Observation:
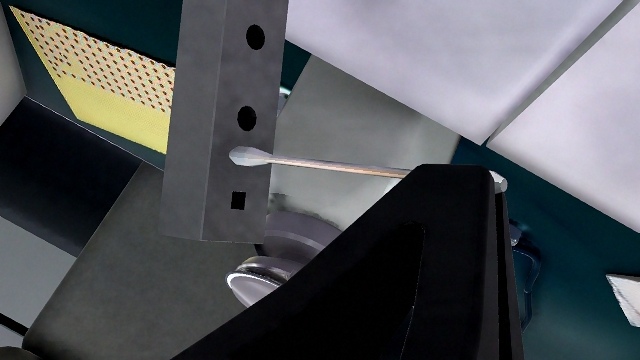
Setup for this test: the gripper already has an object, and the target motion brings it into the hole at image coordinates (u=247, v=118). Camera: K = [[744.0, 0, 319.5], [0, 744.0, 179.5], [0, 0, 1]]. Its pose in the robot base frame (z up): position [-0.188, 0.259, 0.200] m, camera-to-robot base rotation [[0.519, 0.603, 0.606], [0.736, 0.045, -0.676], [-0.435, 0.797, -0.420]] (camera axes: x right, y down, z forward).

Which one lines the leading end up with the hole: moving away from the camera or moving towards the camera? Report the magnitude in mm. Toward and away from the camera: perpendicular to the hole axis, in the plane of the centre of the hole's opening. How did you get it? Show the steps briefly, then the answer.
Leading end at (232, 154), hole at (247, 118)
Gap along the axis ≈ 1.7 mm
Pushed straight in, it lands at (228, 154)
Its miss has a component of 19.0 px towards the camera
Scale that way ≈ 3.14 px/mm
Offset = 19.0 / 3.14 = 6.1 mm
Answer: 6.1 mm away
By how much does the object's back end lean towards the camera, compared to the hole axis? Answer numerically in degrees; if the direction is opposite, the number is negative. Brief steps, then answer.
Leading end at (232, 154)
50 mm back along its center line: (397, 173)
If it were straight, that would be at (403, 160)
The difference has a component of 5.2 px towards the camera
At about 3.12 px/mm, that's 5.2 / 3.12 = 1.7 mm
Its back end leans asin(1.7 / 50) = 2° that way, so its leading end points away from the camera
Answer: 2
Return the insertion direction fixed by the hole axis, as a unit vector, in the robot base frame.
[0.00, -1.00, 0.00]
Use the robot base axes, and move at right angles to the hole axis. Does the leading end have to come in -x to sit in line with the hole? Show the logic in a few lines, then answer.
Move down in the image ≈ -8.7 mm, along [0.63, 0.00, 0.77]
Move away from the camera ≈ 6.0 mm, along [0.77, 0.00, -0.63]
x: -8.7 × 0.63 + 6.0 × 0.77 = -0.9 mm
Answer: Yes
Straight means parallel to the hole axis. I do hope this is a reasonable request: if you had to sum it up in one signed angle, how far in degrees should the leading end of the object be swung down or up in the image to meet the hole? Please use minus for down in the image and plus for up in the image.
-3°
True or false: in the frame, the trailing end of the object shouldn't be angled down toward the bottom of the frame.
True
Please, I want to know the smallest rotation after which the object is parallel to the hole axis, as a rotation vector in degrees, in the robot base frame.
[-3, 0, 0]
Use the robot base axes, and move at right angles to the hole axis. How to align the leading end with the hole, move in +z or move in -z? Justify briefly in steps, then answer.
Move down in the image ≈ -8.7 mm, along [0.63, 0.00, 0.77]
Move away from the camera ≈ 6.0 mm, along [0.77, 0.00, -0.63]
z: -8.7 × 0.77 + 6.0 × -0.63 = -10.5 mm
Answer: -z
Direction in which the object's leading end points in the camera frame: [-0.71, -0.09, 0.70]
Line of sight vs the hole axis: 42°
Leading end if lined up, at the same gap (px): (251, 118)
